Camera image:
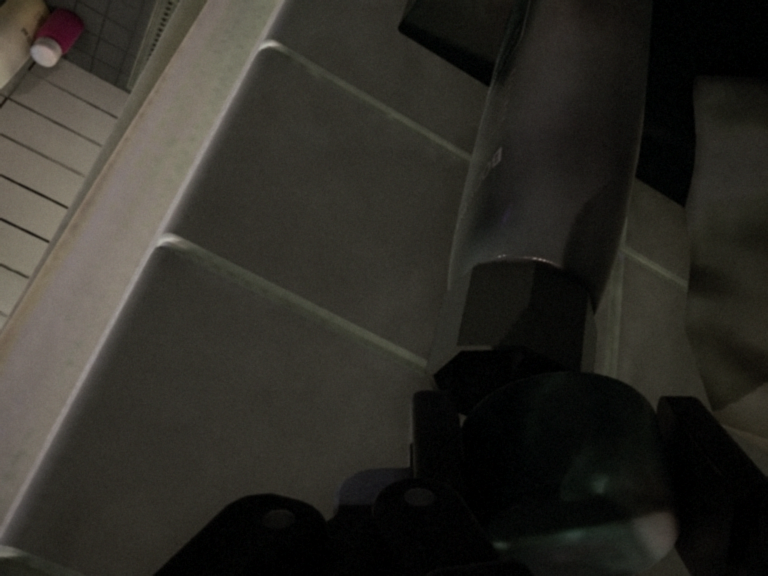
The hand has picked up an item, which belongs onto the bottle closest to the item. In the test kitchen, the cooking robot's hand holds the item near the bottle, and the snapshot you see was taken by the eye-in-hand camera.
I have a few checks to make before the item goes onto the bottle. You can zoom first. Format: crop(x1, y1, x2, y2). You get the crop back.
crop(328, 136, 768, 576)
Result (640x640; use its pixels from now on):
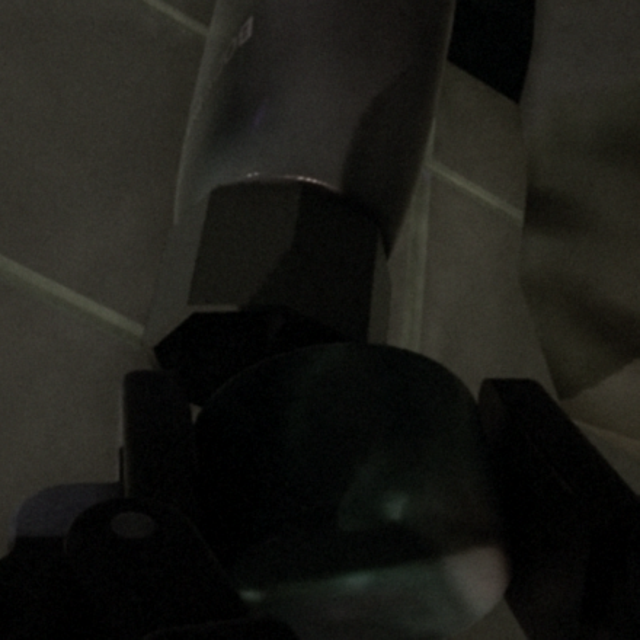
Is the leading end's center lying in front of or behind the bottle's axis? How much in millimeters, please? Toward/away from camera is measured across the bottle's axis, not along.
0.6 mm behind
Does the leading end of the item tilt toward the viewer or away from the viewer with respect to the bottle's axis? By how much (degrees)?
4° away
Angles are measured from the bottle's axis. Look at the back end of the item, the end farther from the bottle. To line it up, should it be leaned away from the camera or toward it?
Away
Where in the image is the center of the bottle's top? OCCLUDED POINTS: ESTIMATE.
(261, 373)
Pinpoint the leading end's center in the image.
(330, 424)
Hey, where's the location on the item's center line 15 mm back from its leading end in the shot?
(347, 531)
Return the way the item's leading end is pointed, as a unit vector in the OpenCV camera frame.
[0.00, -0.72, 0.69]
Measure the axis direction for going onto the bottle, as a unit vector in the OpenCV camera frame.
[0.22, -0.76, 0.61]
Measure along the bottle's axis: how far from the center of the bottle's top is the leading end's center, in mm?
5.5 mm
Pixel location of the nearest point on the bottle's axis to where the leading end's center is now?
(255, 410)
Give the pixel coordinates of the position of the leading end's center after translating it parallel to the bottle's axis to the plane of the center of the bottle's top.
(334, 387)
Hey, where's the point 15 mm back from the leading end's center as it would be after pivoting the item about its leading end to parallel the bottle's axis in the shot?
(318, 533)
